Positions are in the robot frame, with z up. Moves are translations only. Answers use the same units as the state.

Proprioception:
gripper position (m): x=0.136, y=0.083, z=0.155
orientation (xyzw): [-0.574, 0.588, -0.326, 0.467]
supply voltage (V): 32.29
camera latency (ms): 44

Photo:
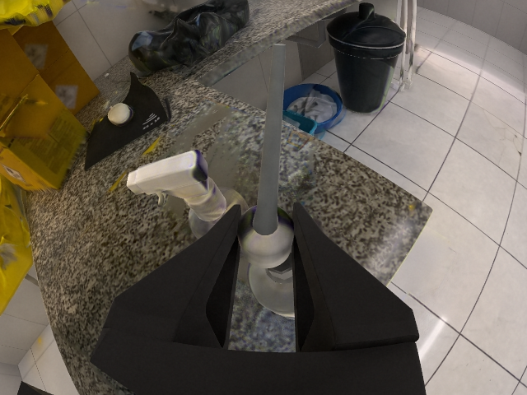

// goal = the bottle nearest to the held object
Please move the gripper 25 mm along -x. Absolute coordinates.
x=0.111, y=0.083, z=0.155
